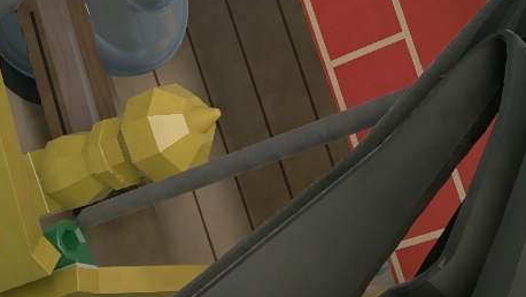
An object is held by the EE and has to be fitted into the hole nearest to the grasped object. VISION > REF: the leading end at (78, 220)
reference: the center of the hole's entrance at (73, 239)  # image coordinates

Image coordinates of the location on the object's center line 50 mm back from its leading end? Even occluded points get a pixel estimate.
(219, 169)
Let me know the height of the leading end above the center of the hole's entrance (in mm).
1.9 mm
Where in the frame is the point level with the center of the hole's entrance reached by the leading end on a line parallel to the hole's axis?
(72, 223)
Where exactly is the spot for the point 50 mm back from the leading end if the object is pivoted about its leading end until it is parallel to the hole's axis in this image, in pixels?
(267, 150)
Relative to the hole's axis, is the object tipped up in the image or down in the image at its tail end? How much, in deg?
0°
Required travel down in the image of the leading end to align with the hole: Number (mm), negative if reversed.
3.2
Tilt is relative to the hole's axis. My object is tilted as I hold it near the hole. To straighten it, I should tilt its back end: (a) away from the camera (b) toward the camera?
a
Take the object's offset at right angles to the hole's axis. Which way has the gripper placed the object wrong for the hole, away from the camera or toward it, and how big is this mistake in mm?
Away from the camera, 1.5 mm.
